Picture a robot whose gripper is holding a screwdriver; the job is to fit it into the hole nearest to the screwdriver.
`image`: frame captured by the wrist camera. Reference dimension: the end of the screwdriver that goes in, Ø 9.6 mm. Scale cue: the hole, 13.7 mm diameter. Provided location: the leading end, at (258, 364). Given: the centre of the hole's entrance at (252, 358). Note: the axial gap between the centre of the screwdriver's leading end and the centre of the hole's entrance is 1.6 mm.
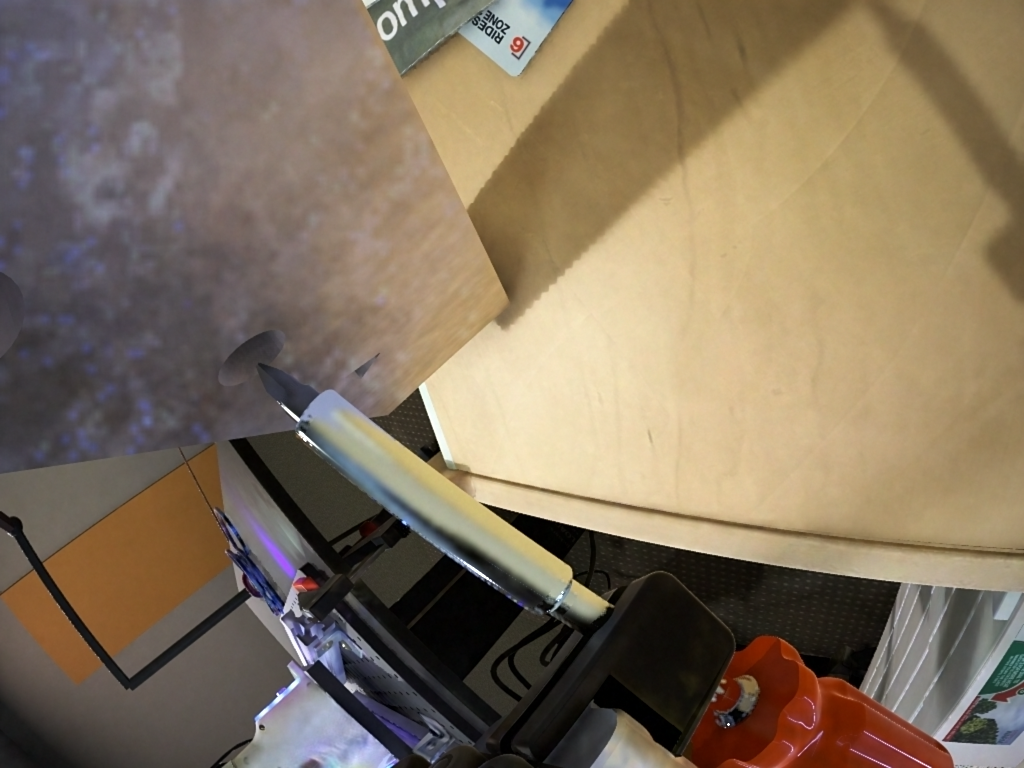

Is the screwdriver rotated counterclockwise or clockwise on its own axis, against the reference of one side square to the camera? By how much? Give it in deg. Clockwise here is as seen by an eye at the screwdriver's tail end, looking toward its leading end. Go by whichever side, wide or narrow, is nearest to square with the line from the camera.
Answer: 8 degrees counterclockwise
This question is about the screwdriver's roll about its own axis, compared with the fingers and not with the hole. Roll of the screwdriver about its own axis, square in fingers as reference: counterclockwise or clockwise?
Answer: counterclockwise
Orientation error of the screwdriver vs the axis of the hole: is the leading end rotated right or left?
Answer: left
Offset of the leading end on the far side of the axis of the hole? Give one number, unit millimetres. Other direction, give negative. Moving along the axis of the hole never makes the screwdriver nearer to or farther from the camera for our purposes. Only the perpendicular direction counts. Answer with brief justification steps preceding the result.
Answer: Leading end at (258, 364), hole at (252, 358)
Gap along the axis ≈ 1.6 mm
Pushed straight in, it lands at (252, 357)
Its miss has a component of 0.7 px toward the camera
Scale that way ≈ 2.44 px/mm
Offset = 0.7 / 2.44 = 0.3 mm
=> -0.3
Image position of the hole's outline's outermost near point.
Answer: (242, 343)
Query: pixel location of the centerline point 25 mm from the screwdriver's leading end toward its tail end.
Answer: (373, 460)
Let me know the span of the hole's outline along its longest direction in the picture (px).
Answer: 81
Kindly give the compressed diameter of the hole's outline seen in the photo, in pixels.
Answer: 33
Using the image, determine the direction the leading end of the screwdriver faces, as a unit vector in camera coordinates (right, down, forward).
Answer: [-0.80, -0.60, 0.00]
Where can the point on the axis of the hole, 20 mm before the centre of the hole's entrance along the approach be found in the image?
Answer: (322, 453)
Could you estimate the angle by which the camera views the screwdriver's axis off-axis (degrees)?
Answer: 66
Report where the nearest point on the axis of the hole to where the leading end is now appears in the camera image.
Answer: (257, 366)
